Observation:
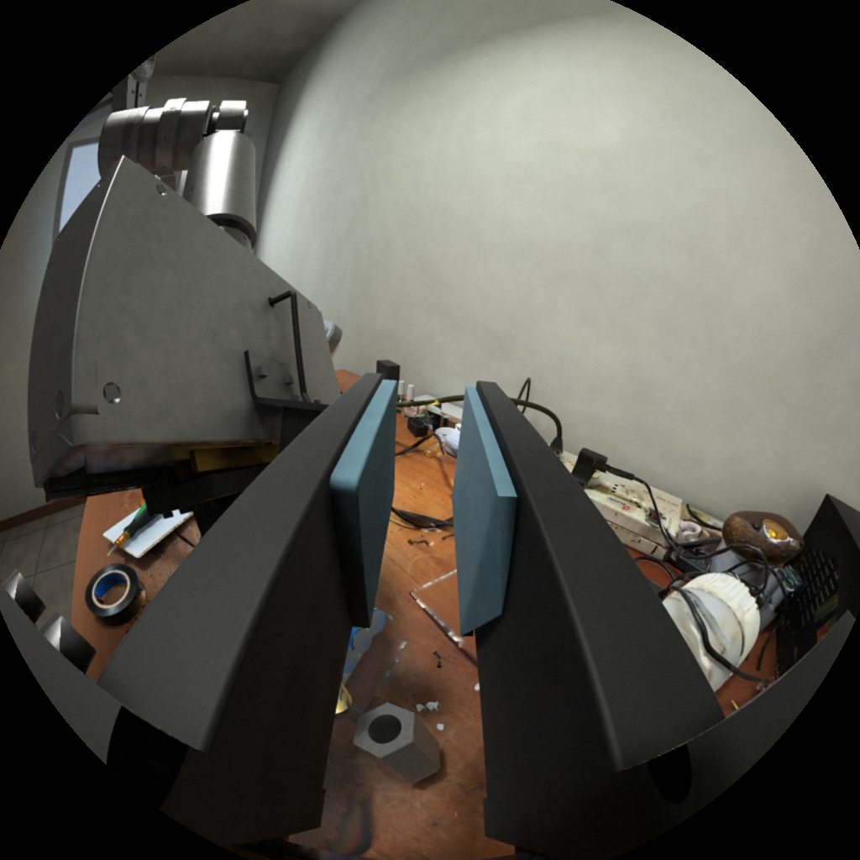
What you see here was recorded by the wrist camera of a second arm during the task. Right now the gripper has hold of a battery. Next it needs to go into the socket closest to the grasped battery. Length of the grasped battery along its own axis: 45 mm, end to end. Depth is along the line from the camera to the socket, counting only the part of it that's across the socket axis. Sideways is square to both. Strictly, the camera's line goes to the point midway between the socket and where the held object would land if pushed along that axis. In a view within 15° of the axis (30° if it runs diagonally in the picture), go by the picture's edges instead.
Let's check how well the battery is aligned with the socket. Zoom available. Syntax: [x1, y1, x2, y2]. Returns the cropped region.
[310, 660, 450, 800]
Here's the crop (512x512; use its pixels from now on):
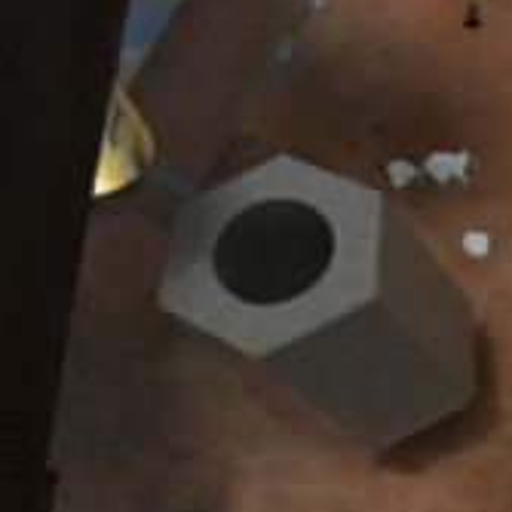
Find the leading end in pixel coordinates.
[103, 160]
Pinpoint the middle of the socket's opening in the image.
[269, 251]
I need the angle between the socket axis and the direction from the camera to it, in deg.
36 deg
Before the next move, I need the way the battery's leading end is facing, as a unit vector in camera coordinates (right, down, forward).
[0.31, 0.95, -0.03]
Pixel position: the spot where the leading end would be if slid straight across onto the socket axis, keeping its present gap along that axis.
[180, 153]
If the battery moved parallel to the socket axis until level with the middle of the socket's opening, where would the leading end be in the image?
[197, 258]
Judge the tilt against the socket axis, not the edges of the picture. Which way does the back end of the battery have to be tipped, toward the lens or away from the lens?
Toward the lens
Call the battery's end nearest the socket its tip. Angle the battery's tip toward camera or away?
away
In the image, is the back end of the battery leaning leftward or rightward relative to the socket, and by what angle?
Rightward, 7°
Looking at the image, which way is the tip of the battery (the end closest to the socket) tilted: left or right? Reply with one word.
left
